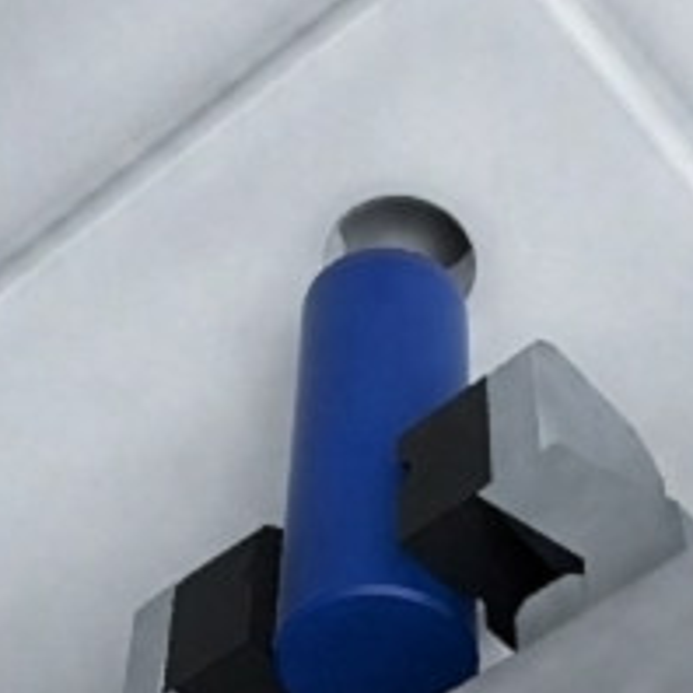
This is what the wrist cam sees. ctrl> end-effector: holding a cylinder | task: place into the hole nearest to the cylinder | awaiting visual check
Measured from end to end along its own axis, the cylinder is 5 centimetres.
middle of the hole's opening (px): (398, 266)
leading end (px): (384, 315)
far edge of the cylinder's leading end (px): (372, 382)
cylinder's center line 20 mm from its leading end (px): (381, 438)
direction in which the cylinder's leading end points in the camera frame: [0.03, -0.59, 0.81]
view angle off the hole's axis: 26°
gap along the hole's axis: 27.4 mm
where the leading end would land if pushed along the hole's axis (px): (405, 201)
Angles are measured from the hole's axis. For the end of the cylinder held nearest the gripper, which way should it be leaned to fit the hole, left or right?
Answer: left
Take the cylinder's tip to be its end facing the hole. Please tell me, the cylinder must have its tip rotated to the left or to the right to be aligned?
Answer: To the right.
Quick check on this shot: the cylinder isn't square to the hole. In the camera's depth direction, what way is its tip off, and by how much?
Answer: Toward the camera, 6°
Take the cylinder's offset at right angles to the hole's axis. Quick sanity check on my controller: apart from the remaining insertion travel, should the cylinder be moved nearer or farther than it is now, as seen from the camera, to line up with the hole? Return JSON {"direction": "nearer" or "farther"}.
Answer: {"direction": "farther"}
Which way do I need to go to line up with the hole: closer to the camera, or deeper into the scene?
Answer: Deeper into the scene.
